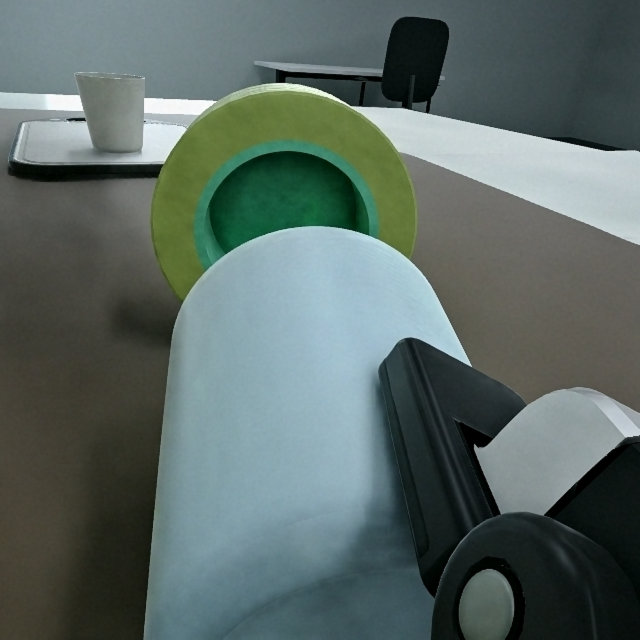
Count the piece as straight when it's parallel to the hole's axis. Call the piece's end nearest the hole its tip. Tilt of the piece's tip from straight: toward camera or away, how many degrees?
Away, 4.7°

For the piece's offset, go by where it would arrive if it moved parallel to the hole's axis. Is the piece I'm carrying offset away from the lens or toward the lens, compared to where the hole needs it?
It's offset toward the lens.

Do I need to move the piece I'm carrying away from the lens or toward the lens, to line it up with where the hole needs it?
I need to move it away from the lens.

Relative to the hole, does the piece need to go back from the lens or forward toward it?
Back from the lens, 5.9 mm.
